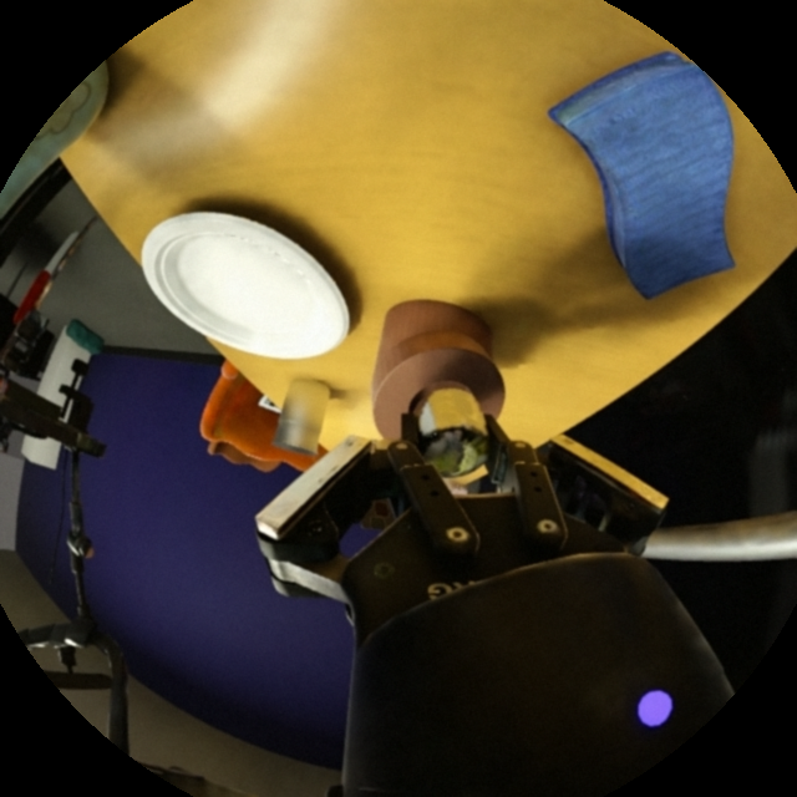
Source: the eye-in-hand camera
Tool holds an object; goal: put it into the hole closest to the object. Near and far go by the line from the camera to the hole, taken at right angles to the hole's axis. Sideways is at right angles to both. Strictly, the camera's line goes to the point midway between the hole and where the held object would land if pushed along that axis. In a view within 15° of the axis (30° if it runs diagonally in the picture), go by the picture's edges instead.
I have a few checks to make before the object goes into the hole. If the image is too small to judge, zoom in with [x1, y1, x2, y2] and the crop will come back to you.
[340, 310, 520, 490]
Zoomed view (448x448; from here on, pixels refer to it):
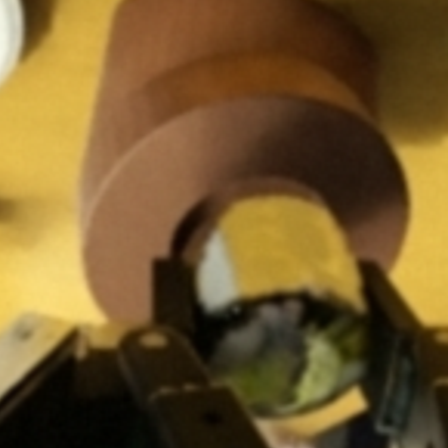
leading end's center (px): [267, 265]
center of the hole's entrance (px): [252, 248]
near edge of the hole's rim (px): [228, 183]
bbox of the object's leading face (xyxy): [181, 195, 350, 326]
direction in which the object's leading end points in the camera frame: [0.03, -0.61, 0.80]
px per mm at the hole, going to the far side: 2.9
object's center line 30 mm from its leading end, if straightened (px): [301, 362]
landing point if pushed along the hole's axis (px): [247, 211]
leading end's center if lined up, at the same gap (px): [271, 303]
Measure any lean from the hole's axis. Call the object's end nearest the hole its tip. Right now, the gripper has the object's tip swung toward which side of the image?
Right
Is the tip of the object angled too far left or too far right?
Too far right
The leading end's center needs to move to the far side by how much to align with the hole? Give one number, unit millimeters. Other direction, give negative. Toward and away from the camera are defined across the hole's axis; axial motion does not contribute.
12.0
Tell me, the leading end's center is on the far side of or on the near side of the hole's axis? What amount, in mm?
near side, 12.0 mm
